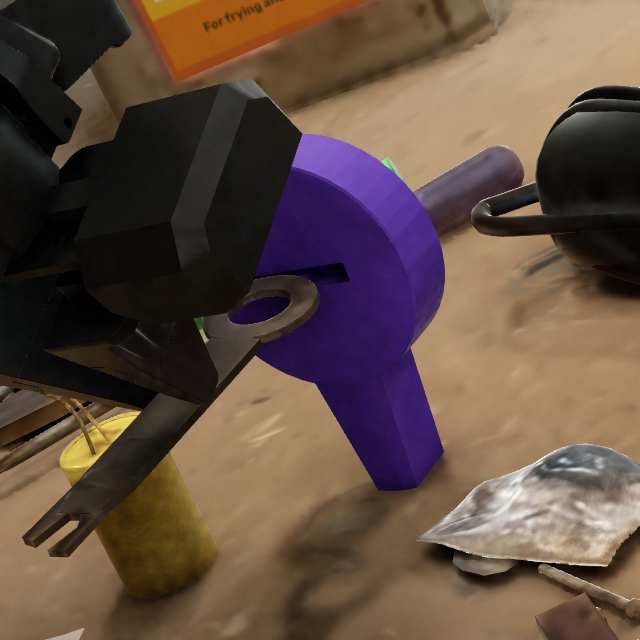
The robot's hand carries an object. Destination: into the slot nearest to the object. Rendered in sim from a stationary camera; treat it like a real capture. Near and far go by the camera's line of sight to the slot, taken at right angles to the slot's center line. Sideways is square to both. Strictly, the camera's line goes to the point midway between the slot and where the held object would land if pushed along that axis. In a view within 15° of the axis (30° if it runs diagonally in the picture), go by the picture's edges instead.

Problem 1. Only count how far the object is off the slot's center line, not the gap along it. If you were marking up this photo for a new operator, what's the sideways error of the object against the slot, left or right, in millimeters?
Left, 3 mm
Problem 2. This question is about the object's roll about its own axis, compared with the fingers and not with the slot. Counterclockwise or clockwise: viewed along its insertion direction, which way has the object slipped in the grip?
It has slipped clockwise in the grip.
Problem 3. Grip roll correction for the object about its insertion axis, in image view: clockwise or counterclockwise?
counterclockwise
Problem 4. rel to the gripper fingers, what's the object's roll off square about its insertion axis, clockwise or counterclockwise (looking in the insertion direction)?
clockwise
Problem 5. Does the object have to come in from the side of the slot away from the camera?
Yes
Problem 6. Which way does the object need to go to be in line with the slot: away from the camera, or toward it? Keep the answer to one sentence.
It needs to go toward the camera.
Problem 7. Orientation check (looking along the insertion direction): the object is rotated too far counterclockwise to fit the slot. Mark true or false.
False
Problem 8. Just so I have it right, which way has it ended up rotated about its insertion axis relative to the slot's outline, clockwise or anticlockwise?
Clockwise
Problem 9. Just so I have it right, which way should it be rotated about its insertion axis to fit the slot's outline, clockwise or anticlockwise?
Anticlockwise
